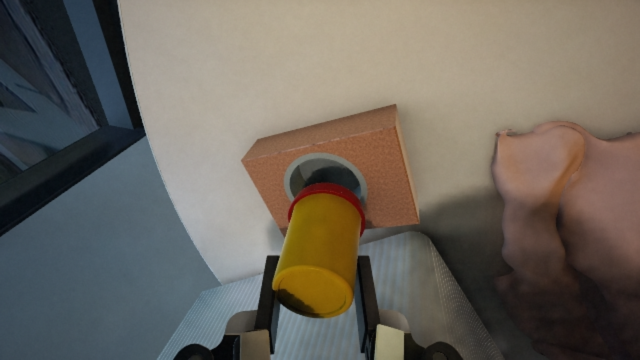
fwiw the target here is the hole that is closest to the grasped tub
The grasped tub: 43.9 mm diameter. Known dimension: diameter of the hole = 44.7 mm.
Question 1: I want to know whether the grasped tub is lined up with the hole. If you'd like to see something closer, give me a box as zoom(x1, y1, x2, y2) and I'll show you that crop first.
zoom(240, 100, 450, 310)
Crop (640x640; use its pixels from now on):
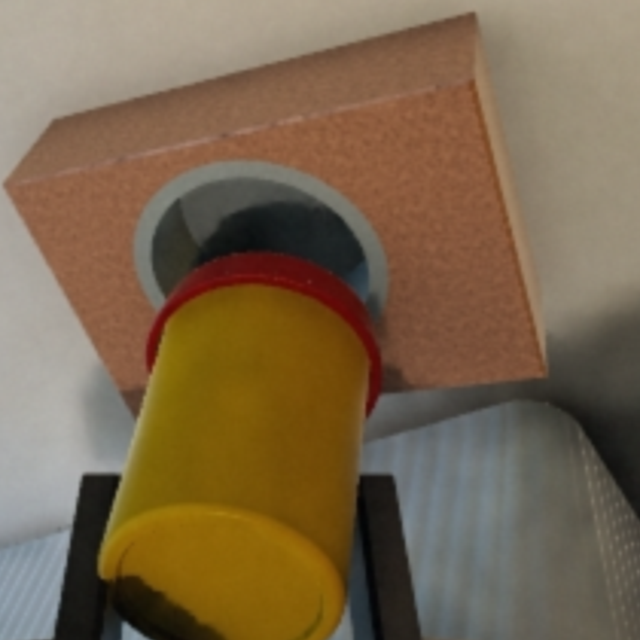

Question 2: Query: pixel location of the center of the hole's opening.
(257,272)

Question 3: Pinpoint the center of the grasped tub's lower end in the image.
(268,339)

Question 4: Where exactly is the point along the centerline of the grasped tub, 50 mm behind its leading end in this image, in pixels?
(226,554)

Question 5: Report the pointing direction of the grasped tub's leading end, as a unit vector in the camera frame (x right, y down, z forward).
[0.15, -0.55, 0.82]

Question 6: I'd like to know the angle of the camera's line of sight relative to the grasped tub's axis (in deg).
40 degrees

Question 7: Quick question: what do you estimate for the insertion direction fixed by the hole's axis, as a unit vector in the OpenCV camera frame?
[0.21, -0.58, 0.79]

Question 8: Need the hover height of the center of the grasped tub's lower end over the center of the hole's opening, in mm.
13 mm

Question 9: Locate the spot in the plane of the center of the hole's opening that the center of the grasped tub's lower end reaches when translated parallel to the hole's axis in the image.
(280,297)

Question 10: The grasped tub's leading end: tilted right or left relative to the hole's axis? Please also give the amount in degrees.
Left, 3 degrees

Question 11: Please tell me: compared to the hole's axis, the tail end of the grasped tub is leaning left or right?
Right

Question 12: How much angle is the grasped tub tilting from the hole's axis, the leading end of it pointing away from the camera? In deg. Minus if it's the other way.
3

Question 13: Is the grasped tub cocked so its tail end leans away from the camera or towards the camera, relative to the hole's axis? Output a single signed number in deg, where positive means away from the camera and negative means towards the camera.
-3

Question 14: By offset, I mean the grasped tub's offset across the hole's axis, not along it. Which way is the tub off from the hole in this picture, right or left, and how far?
Right, 6 mm

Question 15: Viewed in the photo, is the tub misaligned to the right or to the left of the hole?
Right

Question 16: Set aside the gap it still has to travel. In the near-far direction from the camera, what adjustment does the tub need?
Move it nearer the camera.

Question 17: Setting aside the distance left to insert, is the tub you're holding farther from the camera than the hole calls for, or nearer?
Farther
